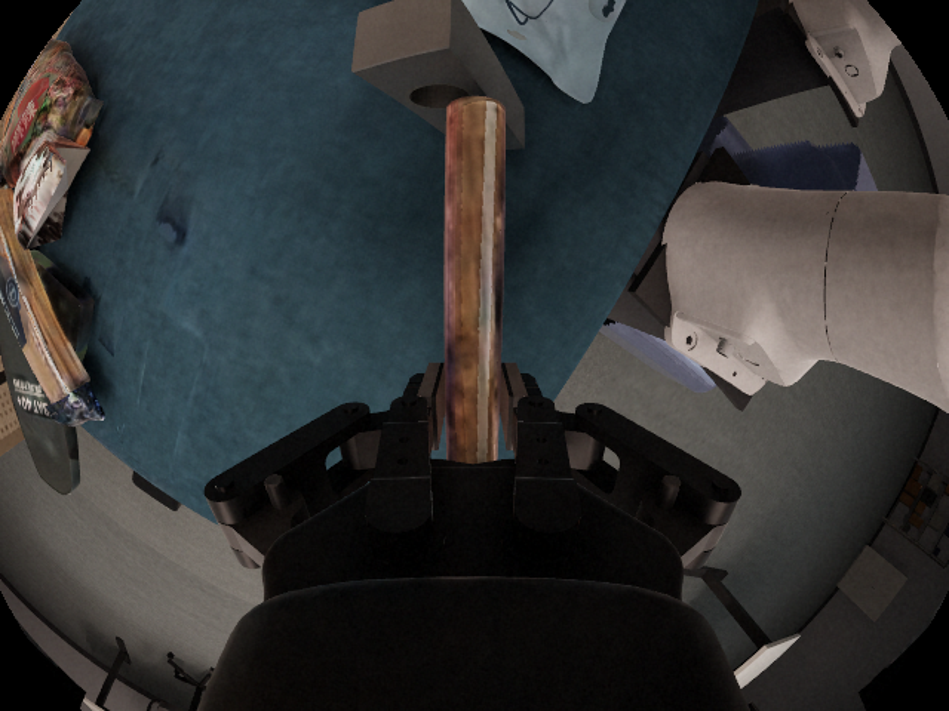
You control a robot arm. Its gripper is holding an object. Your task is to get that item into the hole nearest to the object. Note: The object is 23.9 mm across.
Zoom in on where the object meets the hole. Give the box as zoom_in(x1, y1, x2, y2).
zoom_in(370, 60, 640, 330)
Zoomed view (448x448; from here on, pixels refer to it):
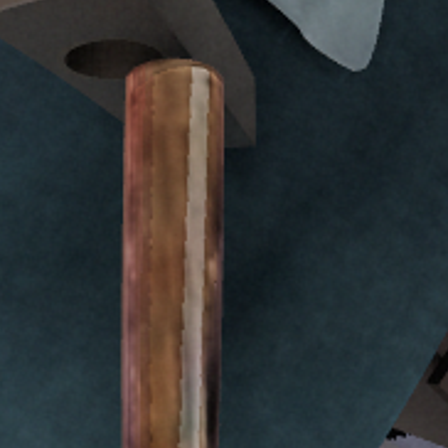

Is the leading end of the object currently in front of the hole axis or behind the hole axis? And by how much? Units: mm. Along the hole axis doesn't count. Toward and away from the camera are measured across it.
9 mm in front

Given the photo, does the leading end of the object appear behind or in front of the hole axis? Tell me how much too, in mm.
9 mm in front
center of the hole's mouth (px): [114, 60]
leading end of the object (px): [174, 74]
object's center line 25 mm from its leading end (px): [173, 166]
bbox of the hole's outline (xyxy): [64, 39, 163, 78]
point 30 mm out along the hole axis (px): [112, 162]
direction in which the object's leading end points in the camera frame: [0.01, -0.96, -0.27]
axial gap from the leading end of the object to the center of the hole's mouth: 8 mm
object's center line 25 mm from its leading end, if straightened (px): [174, 166]
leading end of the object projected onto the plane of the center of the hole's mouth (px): [174, 46]
